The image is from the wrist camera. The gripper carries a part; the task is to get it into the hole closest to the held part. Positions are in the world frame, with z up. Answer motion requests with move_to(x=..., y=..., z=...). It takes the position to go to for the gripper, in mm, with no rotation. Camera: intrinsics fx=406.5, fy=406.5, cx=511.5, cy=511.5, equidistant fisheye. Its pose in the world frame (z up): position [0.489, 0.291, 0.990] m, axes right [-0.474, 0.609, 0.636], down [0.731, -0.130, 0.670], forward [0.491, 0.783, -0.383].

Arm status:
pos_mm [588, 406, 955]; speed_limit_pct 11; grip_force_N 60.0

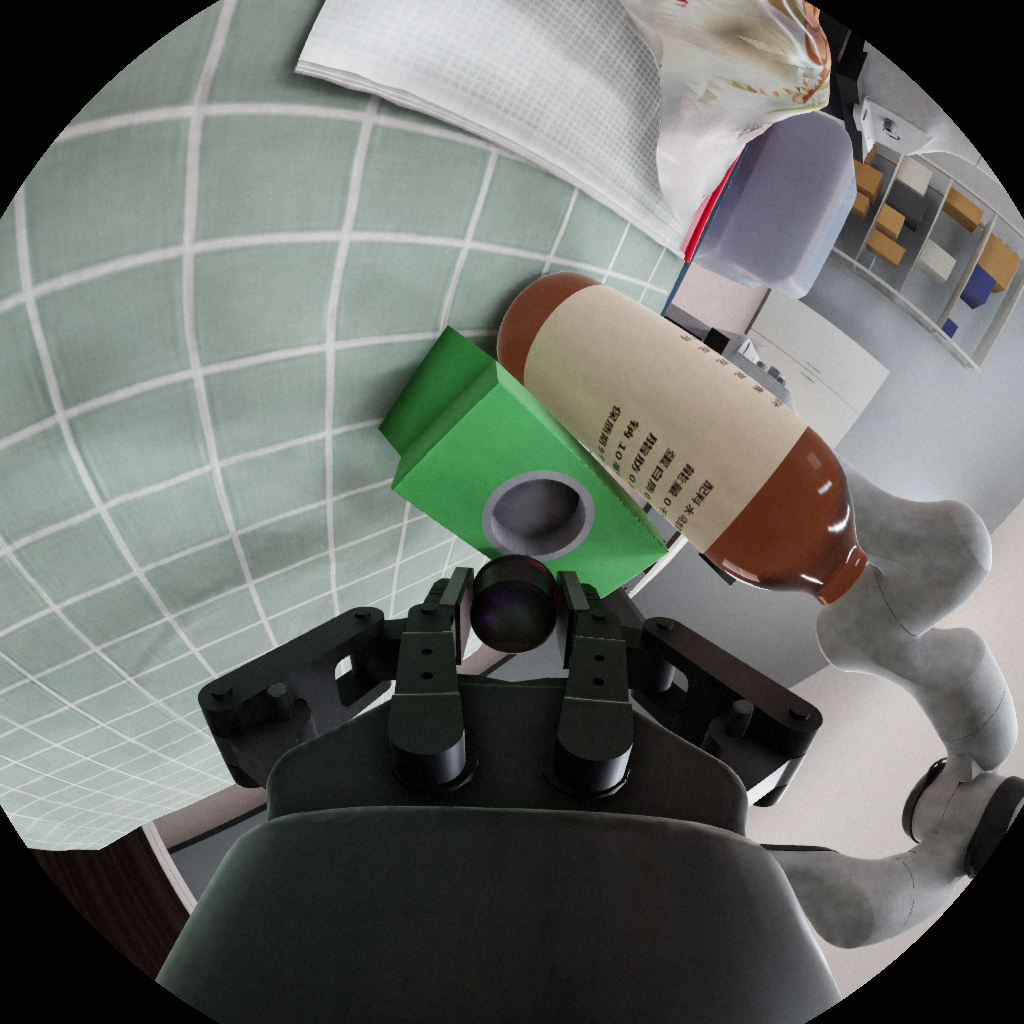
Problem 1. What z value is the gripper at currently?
955 mm
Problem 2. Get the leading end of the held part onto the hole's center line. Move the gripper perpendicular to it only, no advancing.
move_to(x=560, y=403, z=952)
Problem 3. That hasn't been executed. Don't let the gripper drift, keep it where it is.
move_to(x=588, y=406, z=955)
